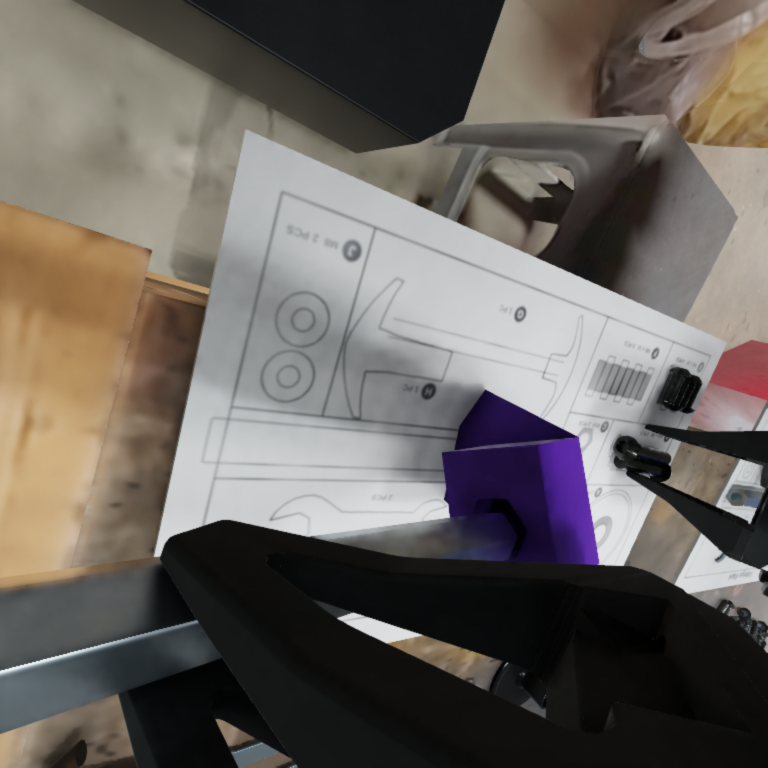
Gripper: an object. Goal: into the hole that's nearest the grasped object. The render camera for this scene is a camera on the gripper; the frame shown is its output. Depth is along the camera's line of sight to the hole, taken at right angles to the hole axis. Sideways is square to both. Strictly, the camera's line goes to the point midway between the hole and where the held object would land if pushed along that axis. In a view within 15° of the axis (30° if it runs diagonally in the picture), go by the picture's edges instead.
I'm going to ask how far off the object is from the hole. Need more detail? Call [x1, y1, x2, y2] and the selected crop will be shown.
[300, 410, 560, 670]
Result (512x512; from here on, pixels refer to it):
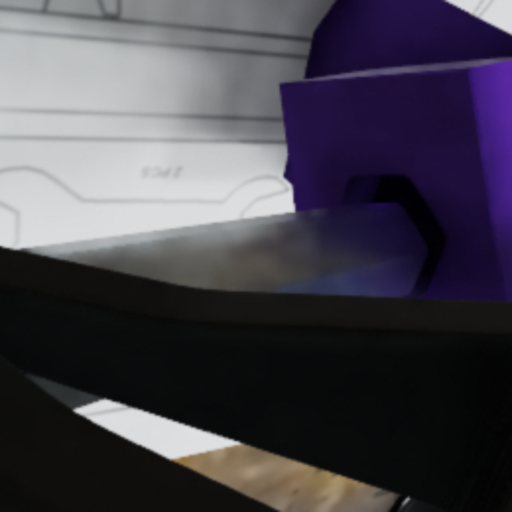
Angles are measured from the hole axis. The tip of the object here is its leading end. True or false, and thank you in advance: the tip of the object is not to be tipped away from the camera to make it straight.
True
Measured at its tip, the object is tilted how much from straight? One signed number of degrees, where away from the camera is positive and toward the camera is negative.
+7.9°
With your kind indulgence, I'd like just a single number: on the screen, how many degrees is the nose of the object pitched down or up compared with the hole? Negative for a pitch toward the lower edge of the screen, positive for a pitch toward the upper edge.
-4.5°
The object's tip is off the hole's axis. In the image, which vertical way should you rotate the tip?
Up
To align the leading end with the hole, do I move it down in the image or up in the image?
Up
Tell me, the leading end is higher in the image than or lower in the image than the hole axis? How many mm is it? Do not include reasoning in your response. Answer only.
Lower, 2 mm
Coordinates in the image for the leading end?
(382, 248)
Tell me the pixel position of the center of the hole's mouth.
(386, 233)
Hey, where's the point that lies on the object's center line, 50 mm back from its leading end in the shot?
(234, 282)
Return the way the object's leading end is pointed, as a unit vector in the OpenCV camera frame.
[0.61, 0.16, 0.78]
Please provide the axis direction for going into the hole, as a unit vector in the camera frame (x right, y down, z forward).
[0.68, 0.02, 0.74]
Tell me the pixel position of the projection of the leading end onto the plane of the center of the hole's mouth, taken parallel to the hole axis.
(390, 244)
